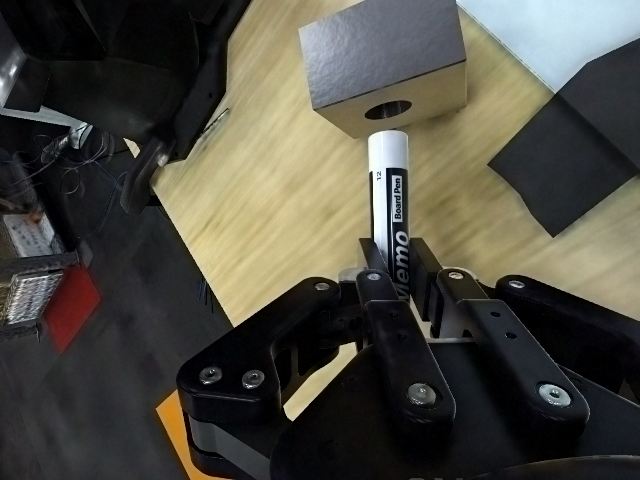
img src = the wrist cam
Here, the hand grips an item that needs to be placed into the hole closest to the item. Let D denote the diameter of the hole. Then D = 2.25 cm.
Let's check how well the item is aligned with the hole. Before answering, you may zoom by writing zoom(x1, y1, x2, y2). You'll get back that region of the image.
zoom(270, 60, 490, 280)
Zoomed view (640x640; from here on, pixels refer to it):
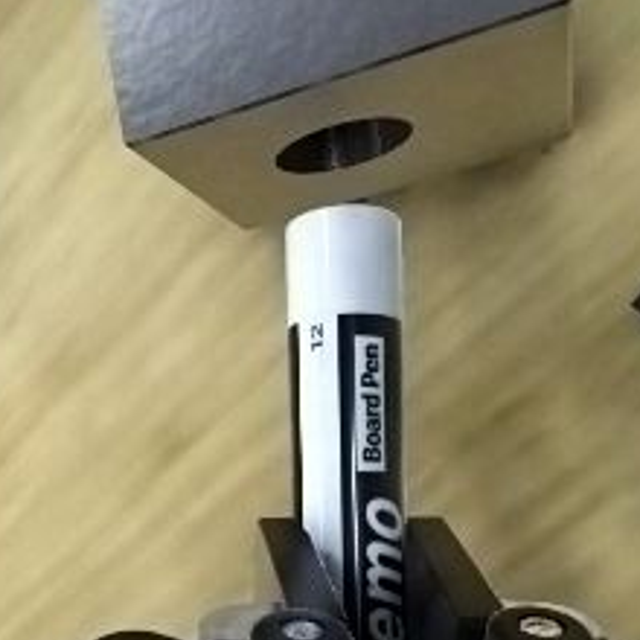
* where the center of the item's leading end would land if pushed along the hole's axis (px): (327, 142)
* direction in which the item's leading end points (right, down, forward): [0.00, -1.00, 0.10]
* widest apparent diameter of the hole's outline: 142 px
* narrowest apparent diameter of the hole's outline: 44 px
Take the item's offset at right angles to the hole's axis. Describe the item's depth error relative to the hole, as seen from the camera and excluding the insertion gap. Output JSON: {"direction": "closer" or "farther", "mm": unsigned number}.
{"direction": "closer", "mm": 4.1}
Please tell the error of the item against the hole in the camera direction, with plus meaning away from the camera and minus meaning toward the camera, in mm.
-4.1 mm
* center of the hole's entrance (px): (343, 147)
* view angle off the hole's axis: 72.2°
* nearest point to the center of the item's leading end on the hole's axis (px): (357, 227)
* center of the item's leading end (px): (342, 224)
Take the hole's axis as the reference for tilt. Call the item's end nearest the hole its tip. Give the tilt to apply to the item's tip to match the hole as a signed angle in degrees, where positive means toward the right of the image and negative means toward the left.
-8.5°
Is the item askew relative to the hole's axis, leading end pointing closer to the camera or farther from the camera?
farther
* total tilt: 11.1°
